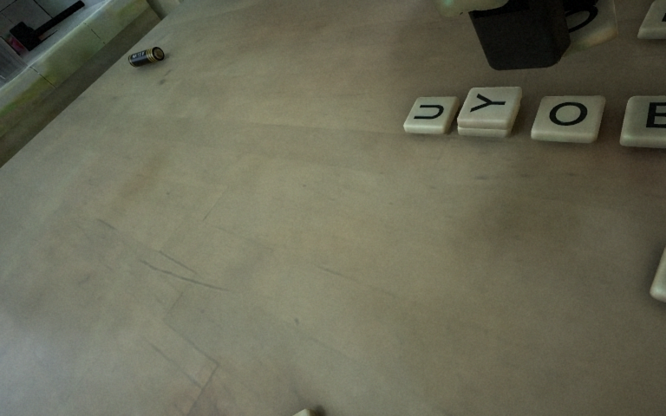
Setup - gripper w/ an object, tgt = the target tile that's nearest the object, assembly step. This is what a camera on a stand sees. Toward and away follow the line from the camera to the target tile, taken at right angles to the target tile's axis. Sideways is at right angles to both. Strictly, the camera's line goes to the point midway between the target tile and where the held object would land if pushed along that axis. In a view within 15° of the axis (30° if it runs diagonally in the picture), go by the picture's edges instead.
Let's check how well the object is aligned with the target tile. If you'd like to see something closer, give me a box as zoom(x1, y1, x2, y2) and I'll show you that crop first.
zoom(446, 0, 666, 220)
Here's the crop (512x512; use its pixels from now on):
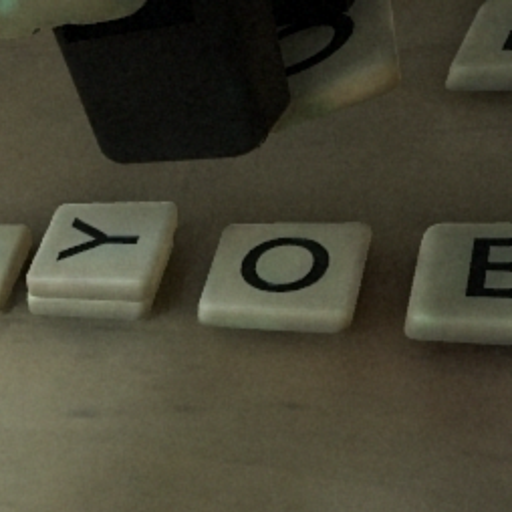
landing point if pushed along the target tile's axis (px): (279, 234)

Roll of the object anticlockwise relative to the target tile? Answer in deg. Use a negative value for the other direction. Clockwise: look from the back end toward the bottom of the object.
10

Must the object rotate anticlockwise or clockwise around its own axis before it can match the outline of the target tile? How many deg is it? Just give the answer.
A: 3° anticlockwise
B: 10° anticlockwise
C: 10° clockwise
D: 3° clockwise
C
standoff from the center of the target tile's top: 25.2 mm
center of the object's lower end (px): (301, 79)
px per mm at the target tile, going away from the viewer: 4.8
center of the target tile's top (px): (284, 263)

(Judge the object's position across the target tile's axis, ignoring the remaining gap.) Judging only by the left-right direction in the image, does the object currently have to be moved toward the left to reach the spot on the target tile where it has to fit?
No

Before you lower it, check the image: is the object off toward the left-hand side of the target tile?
Yes
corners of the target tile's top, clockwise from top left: (224, 220), (375, 218), (354, 313), (195, 306)

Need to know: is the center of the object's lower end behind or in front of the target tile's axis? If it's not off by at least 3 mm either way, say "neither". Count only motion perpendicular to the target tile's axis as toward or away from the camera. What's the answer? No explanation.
behind

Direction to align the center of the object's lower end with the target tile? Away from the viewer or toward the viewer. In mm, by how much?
toward, 6.5 mm

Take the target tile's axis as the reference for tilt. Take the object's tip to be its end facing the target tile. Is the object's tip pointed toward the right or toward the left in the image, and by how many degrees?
Toward the right, 16°

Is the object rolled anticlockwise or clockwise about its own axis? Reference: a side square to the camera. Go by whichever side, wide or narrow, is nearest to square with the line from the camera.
clockwise
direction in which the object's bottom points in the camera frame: [0.62, 0.54, 0.56]

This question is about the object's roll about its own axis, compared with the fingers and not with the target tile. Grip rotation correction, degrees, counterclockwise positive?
-25°

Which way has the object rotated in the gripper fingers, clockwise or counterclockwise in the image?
Counterclockwise
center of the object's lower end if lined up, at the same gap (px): (306, 109)
